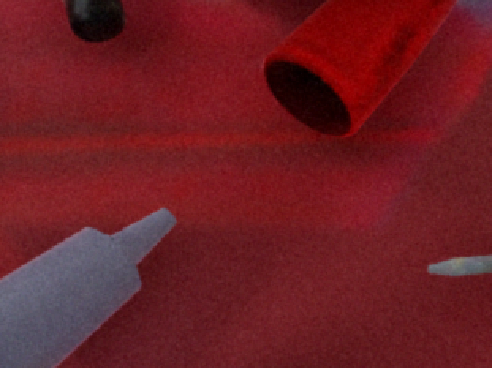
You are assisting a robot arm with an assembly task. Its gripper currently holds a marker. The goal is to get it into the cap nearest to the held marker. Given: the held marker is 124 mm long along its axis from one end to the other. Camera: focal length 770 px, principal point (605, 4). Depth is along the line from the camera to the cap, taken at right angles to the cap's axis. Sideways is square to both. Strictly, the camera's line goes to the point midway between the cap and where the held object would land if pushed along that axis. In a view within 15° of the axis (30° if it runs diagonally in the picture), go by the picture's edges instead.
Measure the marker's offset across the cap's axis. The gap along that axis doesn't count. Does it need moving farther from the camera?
Yes.

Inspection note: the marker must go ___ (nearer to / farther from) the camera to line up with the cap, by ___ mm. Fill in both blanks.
Farther from, 2 mm

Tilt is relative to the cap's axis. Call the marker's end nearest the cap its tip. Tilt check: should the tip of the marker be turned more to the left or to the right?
left

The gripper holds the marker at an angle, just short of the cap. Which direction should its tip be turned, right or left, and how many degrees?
Left, 9 degrees

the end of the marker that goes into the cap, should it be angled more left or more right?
left

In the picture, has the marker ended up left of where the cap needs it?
Yes

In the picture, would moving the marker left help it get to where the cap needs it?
No
